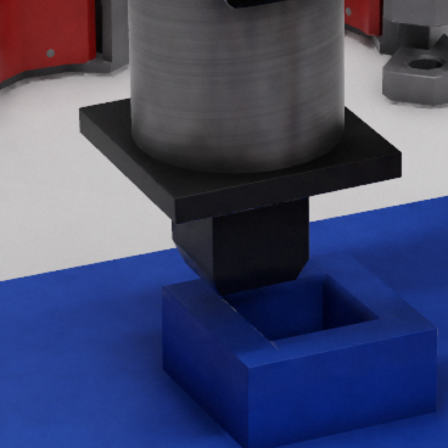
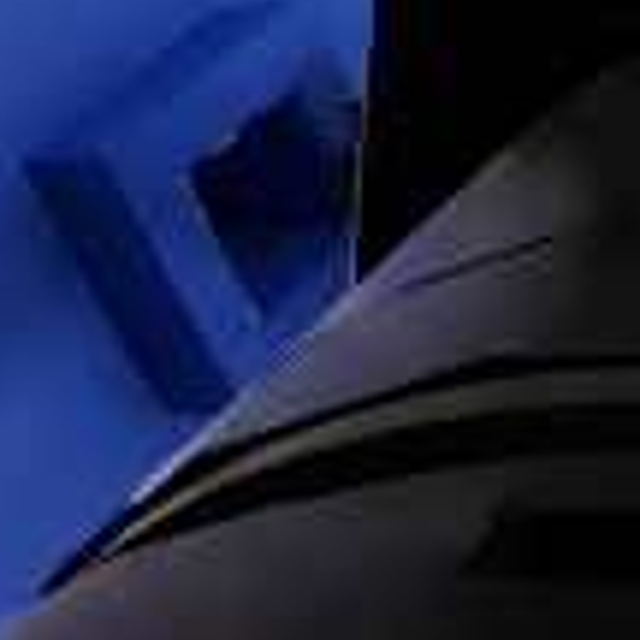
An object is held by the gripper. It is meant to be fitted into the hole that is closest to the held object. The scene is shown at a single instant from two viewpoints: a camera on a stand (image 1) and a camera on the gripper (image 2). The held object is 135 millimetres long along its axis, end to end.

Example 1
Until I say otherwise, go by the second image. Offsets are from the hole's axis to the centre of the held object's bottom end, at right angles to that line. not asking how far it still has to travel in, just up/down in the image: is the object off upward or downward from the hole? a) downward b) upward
b

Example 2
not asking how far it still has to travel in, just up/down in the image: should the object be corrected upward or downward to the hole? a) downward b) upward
a

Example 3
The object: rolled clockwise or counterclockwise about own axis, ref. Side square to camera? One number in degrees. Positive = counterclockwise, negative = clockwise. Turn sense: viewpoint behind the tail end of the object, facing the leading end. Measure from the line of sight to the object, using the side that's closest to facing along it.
29

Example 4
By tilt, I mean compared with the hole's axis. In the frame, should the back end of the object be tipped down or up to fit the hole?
down

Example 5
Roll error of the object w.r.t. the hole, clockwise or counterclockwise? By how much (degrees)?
clockwise, 1°

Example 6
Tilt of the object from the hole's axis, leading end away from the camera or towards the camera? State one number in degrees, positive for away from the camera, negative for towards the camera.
-1

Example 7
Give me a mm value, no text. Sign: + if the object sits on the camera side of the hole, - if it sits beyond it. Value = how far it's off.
-10.9

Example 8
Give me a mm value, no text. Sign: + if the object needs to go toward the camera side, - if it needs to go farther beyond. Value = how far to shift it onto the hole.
10.9

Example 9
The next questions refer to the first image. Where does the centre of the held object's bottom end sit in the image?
[240, 272]

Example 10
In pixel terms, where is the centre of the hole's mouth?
[298, 306]

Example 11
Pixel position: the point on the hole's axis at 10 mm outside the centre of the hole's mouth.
[298, 258]

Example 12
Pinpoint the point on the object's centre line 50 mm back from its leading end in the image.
[236, 30]

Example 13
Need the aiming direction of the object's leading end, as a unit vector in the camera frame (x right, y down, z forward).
[-0.01, 0.92, 0.40]

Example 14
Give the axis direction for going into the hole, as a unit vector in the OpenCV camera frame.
[-0.02, 0.93, 0.38]

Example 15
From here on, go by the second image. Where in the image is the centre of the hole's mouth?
[278, 203]

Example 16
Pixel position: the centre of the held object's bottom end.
[379, 182]

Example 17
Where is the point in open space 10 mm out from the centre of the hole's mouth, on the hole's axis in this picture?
[332, 200]

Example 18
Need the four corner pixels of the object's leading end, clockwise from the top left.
[312, 161], [388, 91], [440, 201], [370, 274]

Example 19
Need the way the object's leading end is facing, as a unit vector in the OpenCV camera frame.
[-0.79, 0.04, 0.61]

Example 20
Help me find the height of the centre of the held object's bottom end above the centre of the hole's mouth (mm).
7.6 mm

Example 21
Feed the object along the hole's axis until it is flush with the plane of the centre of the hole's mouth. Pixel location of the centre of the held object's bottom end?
[338, 184]

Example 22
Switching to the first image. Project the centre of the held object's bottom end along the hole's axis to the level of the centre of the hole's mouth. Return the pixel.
[240, 308]
